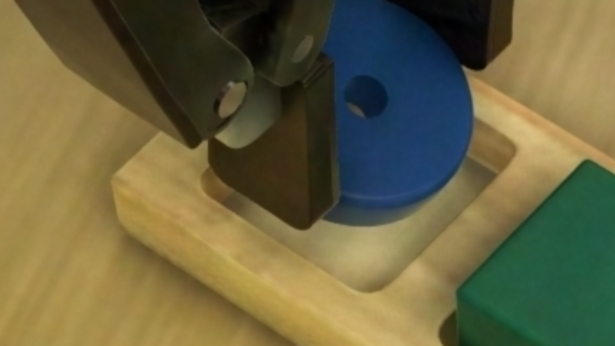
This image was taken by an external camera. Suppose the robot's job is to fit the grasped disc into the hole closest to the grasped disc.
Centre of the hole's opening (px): (357, 165)
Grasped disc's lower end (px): (345, 122)
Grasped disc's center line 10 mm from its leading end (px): (365, 96)
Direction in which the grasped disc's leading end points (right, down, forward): [-0.30, 0.38, 0.88]
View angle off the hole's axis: 38°
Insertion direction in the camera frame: [0.08, 0.60, 0.80]
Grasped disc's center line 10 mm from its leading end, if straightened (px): (341, 83)
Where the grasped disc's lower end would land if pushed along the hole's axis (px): (349, 170)
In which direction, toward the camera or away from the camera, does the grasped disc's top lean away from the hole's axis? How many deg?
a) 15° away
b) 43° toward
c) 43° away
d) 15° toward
d
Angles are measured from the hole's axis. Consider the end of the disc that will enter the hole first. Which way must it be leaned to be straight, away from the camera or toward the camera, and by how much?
Toward the camera, 15°
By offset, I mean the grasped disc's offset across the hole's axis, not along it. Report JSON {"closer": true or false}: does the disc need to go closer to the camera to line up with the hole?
{"closer": false}
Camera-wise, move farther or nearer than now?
Farther
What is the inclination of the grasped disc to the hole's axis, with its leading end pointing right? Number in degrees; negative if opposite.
-21
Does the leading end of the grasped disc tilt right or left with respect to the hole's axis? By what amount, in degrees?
Left, 21°
